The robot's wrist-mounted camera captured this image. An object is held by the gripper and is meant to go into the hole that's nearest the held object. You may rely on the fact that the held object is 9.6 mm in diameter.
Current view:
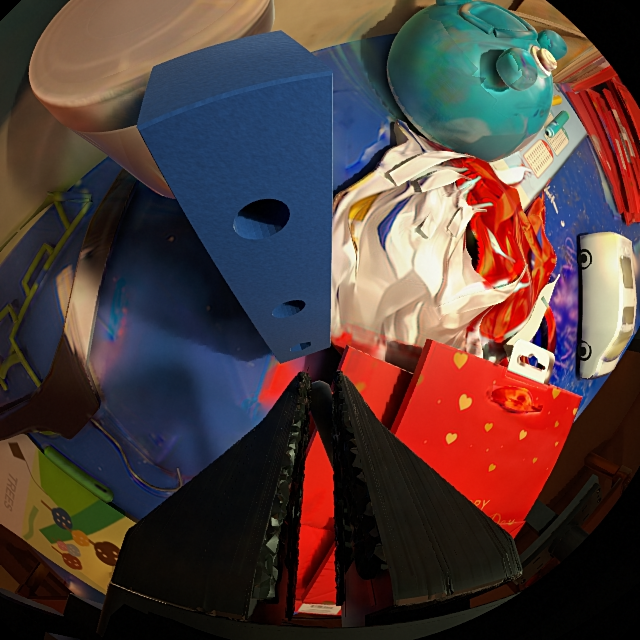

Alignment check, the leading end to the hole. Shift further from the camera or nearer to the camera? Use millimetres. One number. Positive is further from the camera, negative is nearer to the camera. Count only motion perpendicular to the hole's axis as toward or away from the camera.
-4.3
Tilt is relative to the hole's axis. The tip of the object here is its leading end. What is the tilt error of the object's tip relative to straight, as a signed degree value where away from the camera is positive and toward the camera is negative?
-15°
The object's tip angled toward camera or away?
toward
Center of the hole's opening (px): [288, 309]
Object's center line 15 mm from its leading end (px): [328, 421]
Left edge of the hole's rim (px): [272, 314]
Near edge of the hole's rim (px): [286, 301]
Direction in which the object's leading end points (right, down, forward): [-0.34, -0.94, 0.09]
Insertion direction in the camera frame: [-0.33, -0.88, 0.35]
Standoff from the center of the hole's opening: 28.3 mm
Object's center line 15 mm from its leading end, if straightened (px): [328, 422]
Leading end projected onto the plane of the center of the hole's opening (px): [290, 313]
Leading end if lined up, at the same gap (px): [313, 380]
